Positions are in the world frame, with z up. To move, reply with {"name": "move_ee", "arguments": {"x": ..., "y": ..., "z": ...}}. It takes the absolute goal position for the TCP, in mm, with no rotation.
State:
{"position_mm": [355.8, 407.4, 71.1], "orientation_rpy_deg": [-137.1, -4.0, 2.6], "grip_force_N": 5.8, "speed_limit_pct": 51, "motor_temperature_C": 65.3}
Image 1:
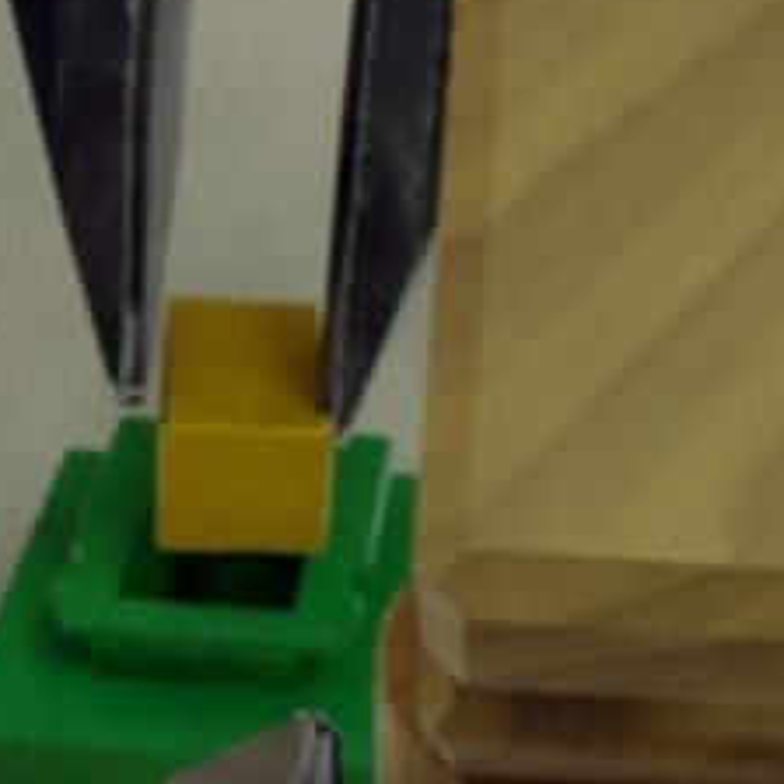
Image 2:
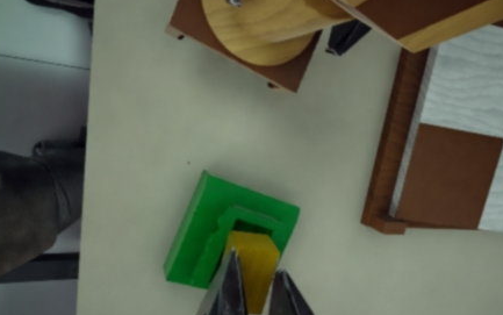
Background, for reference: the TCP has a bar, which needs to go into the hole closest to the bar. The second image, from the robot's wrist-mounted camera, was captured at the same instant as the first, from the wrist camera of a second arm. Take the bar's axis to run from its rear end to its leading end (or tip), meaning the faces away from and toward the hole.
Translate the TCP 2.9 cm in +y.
{"name": "move_ee", "arguments": {"x": 355.8, "y": 436.4, "z": 71.1}}
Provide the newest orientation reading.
[-137.1, -4.0, 2.6]
